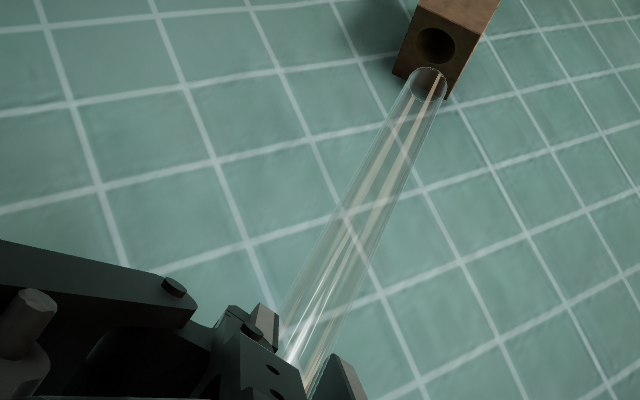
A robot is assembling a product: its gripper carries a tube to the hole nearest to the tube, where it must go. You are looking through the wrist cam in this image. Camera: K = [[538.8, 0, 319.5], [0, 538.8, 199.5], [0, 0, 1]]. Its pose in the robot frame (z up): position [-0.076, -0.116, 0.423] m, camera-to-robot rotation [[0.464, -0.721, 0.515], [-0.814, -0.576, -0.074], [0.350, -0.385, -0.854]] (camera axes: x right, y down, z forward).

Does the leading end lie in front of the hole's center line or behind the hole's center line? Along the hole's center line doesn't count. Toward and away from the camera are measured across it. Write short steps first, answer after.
Leading end at (427, 85), hole at (434, 46)
Gap along the axis ≈ 14.4 mm
Pushed straight in, it lands at (437, 67)
Its miss has a component of 17.3 px away from the viewer
Scale that way ≈ 1.6 px/mm
Offset = 17.3 / 1.6 = 10.8 mm
Answer: Behind
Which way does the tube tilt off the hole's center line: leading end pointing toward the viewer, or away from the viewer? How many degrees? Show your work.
Leading end at (427, 85)
50 mm back along its center line: (400, 138)
If it were straight, that would be at (387, 152)
The difference has a component of 16.8 px toward the viewer
At about 1.47 px/mm, that's 16.8 / 1.47 = 11.4 mm
Its rear end leans asin(11.4 / 50) = 13° that way, so its leading end points away from the viewer
Answer: Away, 13 degrees
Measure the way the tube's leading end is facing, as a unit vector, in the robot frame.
[0.97, 0.00, -0.23]
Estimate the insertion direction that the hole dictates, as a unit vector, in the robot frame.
[1.00, 0.00, 0.00]
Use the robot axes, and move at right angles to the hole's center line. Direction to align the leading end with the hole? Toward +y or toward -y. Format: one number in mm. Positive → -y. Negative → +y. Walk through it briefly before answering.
Move to the right ≈ -6.7 mm, along [0.00, -0.99, 0.14]
Move away from the viewer ≈ -10.9 mm, along [0.00, -0.14, -0.99]
y: -6.7 × -0.99 + -10.9 × -0.14 = 8.2 mm
Answer: -8.2
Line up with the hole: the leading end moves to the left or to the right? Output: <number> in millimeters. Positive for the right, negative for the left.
-6.7
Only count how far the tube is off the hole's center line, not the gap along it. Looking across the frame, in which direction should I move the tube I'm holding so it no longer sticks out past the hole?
To the left.
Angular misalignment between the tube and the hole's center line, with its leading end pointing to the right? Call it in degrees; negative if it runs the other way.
-2
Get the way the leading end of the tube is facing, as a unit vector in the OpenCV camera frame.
[0.37, -0.61, 0.70]
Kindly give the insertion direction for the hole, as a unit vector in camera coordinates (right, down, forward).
[0.46, -0.72, 0.52]
